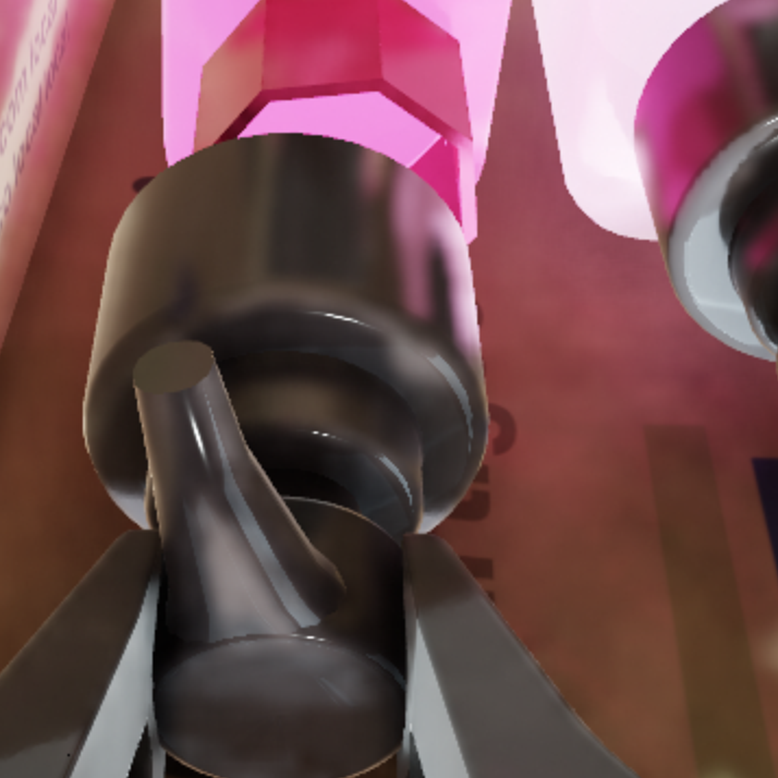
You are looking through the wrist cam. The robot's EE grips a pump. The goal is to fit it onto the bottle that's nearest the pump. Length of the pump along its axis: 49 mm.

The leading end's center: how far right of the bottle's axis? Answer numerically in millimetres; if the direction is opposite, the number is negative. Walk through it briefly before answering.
Leading end at [288, 284], bottle at [335, 202]
Gap along the axis ≈ 8.6 mm
Pushed straight on, it lands at [290, 230]
Its miss has a component of 45.3 px left
Scale that way ≈ 9.92 px/mm
Offset = 45.3 / 9.92 = 4.6 mm
Answer: -4.6

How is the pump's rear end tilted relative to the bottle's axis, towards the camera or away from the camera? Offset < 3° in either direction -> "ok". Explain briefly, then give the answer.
Leading end at [288, 284]
30 mm back along its center line: [283, 517]
If it were straight, that would be at [281, 516]
The difference has a component of 1.1 px away from the camera
At about 8.18 px/mm, that's 1.1 / 8.18 = 0.1 mm
Its rear end leans asin(0.1 / 30) = 0° that way
Answer: ok

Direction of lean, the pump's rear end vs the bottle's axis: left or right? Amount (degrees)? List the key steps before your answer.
Leading end at [288, 284]
30 mm back along its center line: [283, 517]
If it were straight, that would be at [281, 516]
The difference has a component of 1.7 px right
At about 12.18 px/mm, that's 1.7 / 12.18 = 0.1 mm
Its rear end leans asin(0.1 / 30) = 0° that way
Answer: 0°

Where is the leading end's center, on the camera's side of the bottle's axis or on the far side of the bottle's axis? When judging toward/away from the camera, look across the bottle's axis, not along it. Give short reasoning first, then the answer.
Leading end at [288, 284], bottle at [335, 202]
Gap along the axis ≈ 8.6 mm
Pushed straight on, it lands at [290, 230]
Its miss has a component of 28.0 px away from the camera
Scale that way ≈ 7.97 px/mm
Offset = 28.0 / 7.97 = 3.5 mm
Answer: far side

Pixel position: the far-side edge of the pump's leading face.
[289, 413]

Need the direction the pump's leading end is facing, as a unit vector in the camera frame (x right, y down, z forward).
[0.02, -0.66, 0.75]
